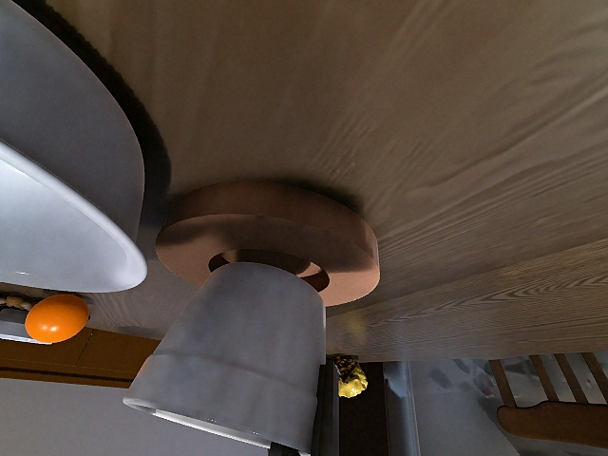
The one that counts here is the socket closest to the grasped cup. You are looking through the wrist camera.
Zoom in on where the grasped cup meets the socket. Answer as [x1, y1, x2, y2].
[110, 166, 400, 456]
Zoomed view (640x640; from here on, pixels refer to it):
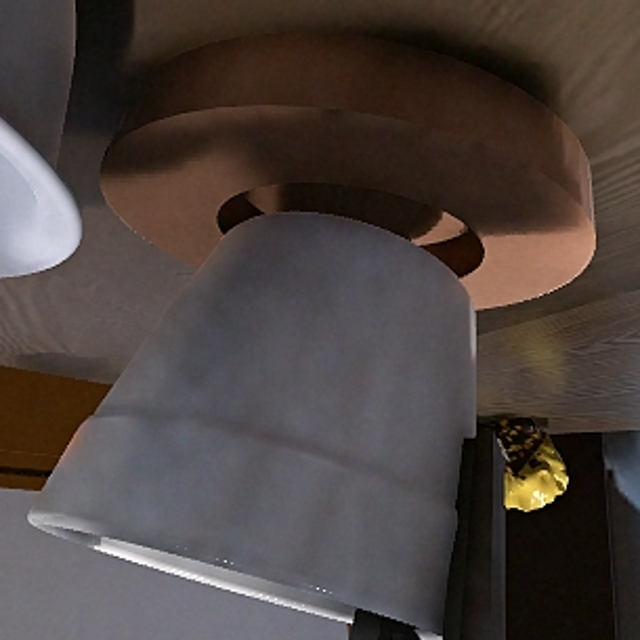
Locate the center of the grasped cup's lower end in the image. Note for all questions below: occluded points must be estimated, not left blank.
(347, 286)
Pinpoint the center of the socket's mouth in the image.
(352, 245)
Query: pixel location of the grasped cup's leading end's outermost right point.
(470, 320)
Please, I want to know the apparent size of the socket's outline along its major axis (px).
270
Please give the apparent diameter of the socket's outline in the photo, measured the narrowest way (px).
99
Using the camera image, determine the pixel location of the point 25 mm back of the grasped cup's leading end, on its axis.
(317, 377)
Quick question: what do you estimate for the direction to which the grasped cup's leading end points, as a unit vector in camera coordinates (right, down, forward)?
[0.20, -0.71, 0.68]
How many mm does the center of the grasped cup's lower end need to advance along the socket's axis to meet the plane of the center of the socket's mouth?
13.3 mm
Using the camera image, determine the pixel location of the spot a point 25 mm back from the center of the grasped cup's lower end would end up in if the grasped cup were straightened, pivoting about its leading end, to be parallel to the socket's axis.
(331, 384)
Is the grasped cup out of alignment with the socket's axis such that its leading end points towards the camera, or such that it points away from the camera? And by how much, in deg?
9.6° away
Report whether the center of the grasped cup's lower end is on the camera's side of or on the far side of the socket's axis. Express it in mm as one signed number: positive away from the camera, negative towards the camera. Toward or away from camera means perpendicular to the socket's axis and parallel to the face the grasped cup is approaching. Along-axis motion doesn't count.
-4.4
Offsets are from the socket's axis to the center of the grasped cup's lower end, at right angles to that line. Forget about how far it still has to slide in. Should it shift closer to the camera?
No
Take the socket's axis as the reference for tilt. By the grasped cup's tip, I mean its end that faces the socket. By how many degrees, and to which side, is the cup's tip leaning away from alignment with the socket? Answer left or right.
8.2 degrees, right
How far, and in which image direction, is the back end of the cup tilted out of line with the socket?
8.2° to the left
